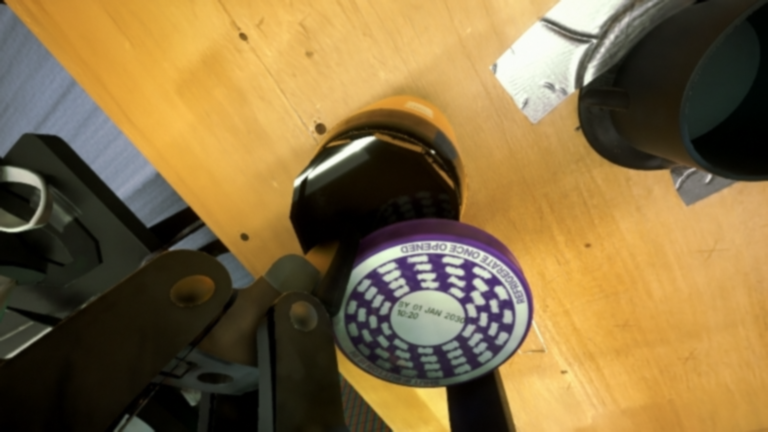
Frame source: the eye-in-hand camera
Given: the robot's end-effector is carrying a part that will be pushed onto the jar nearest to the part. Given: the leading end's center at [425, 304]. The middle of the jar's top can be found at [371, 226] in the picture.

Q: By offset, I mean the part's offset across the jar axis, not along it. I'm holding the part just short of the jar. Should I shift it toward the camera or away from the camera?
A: I should shift it toward the camera.
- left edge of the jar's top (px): [288, 210]
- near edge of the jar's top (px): [383, 138]
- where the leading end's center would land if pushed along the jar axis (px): [426, 287]
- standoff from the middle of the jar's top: 0.9 cm
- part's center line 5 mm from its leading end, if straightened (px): [425, 314]

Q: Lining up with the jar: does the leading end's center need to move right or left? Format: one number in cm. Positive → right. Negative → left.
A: -2.3
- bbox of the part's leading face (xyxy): [328, 218, 525, 368]
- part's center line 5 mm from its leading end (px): [426, 314]

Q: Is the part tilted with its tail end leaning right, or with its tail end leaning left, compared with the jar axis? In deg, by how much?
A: right, 7 degrees
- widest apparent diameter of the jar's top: 172 px
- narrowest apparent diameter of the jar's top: 150 px
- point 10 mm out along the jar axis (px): [365, 240]
